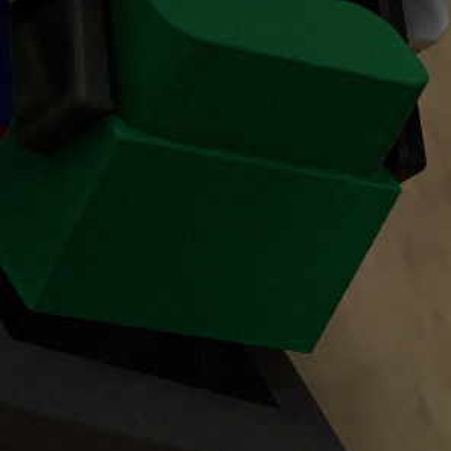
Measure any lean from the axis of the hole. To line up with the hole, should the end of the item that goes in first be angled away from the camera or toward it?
toward

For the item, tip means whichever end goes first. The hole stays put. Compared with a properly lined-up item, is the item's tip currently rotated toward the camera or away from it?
The tip is rotated 2° away from the camera.

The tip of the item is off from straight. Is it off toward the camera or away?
away

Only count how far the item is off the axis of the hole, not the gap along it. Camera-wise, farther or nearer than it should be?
Nearer

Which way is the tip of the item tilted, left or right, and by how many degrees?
Right, 7 degrees

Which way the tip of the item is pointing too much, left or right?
It points too much to the right.

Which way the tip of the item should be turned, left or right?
It should be turned to the left.
